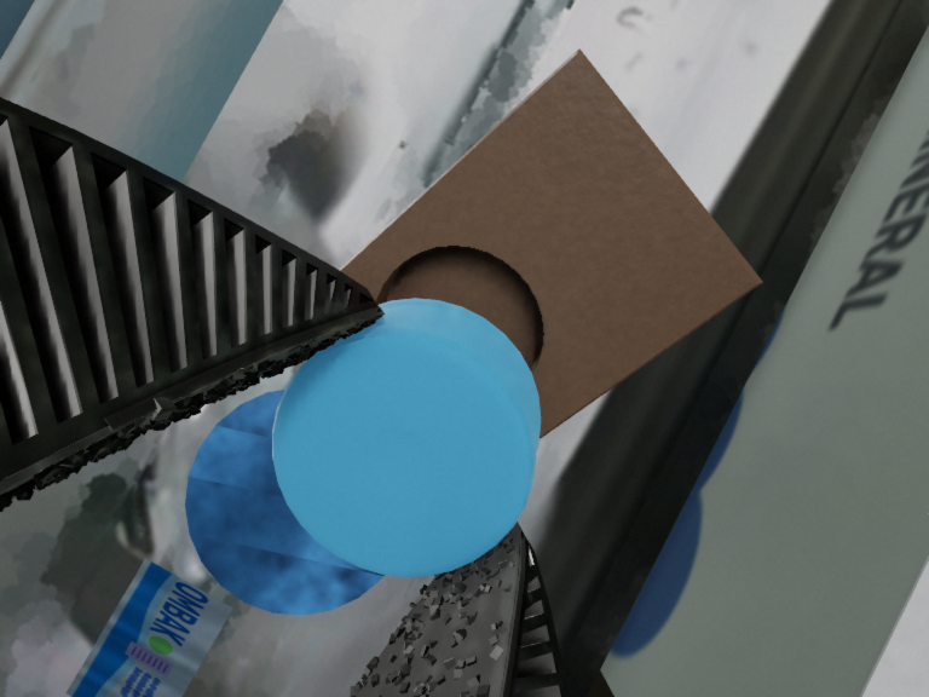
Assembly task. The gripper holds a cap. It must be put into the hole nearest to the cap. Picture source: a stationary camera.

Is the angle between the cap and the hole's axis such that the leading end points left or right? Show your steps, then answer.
Leading end at (420, 415)
10 mm back along its center line: (407, 443)
If it were straight, that would be at (402, 446)
The difference has a component of 5.6 px right
At about 7.65 px/mm, that's 5.6 / 7.65 = 0.7 mm
Its rear end leans asin(0.7 / 10) = 4° that way, so its leading end points left
Final answer: Left

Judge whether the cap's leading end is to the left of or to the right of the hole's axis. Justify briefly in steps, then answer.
Leading end at (420, 415), hole at (456, 332)
Gap along the axis ≈ 51.0 mm
Pushed straight in, it lands at (479, 318)
Its miss has a component of 22.7 px right
Scale that way ≈ 4.7 px/mm
Offset = 22.7 / 4.7 = 4.8 mm
Final answer: Right

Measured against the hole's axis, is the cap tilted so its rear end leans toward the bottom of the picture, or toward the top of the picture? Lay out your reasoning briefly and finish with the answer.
Leading end at (420, 415)
10 mm back along its center line: (407, 443)
If it were straight, that would be at (402, 446)
The difference has a component of 3.5 px toward the top of the picture
At about 7.14 px/mm, that's 3.5 / 7.14 = 0.5 mm
Its rear end leans asin(0.5 / 10) = 3° that way, so its leading end points toward the bottom of the picture
Final answer: Up

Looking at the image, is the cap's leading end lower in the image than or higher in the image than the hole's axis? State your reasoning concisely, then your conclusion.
Leading end at (420, 415), hole at (456, 332)
Gap along the axis ≈ 51.0 mm
Pushed straight in, it lands at (479, 318)
Its miss has a component of 14.9 px toward the top of the picture
Scale that way ≈ 4.58 px/mm
Offset = 14.9 / 4.58 = 3.3 mm
Final answer: Higher

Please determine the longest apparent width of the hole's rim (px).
173

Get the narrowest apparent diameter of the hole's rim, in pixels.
162

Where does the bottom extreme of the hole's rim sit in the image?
(456, 412)

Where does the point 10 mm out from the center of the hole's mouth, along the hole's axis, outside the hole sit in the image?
(446, 346)

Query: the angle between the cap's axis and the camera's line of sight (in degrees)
23
